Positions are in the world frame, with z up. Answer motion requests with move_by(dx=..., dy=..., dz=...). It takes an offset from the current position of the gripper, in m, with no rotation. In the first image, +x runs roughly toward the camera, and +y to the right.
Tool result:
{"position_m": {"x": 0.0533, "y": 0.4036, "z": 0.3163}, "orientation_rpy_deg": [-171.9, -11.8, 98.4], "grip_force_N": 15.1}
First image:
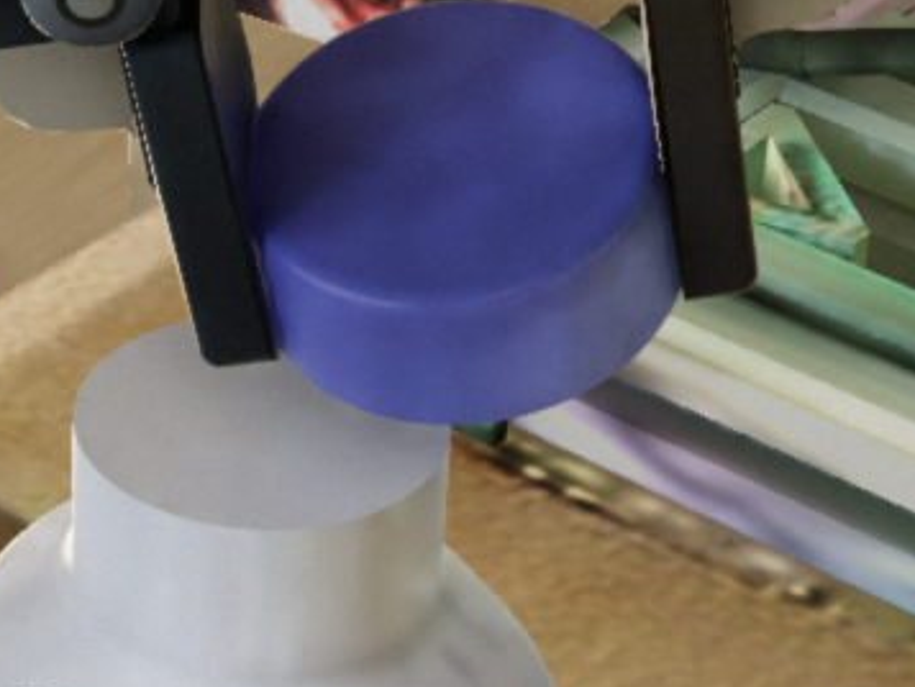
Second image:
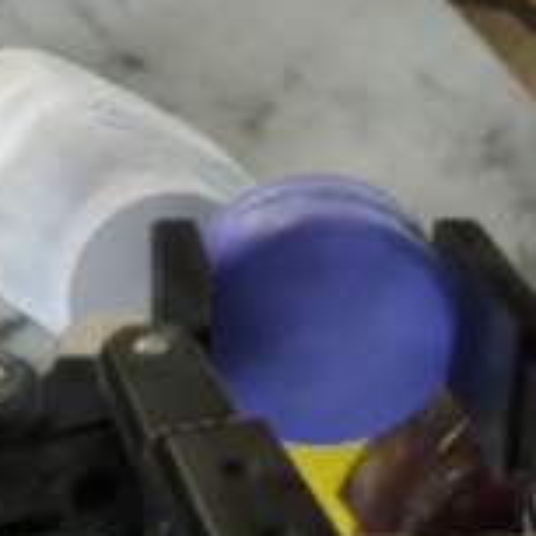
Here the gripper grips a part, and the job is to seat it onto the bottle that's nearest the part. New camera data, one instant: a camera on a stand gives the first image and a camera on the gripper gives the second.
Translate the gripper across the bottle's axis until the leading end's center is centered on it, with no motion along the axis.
move_by(dx=0.0078, dy=-0.0177, dz=0.0000)
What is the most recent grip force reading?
15.1 N
